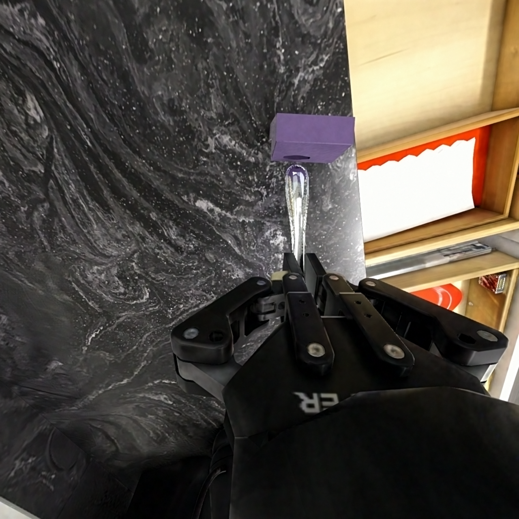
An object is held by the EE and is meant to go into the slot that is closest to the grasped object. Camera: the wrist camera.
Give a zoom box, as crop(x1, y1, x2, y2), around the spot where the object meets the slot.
crop(240, 130, 350, 240)
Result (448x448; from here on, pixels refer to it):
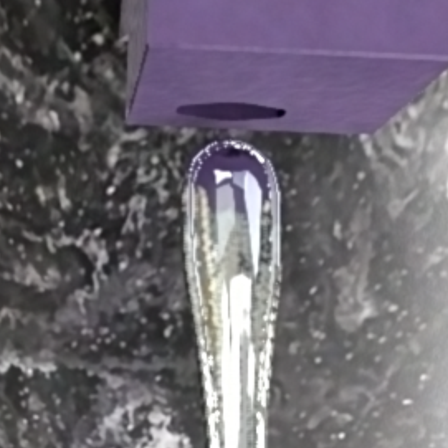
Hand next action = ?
Tilt the object's rear end 4° to the left and 18° away from the viewer, pivoting on its leading end. Then slide it straight in.
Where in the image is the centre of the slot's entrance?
[231, 111]
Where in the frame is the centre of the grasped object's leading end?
[229, 140]
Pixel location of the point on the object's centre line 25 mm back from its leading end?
[232, 253]
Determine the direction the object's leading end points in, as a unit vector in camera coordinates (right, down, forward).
[0.01, -0.98, 0.21]
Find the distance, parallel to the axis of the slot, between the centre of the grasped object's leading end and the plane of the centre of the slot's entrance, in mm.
5.7 mm
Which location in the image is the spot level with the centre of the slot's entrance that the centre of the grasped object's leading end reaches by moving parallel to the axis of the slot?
[230, 111]
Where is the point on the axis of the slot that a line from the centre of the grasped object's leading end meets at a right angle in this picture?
[229, 141]
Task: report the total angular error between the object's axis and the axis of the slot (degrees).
18°
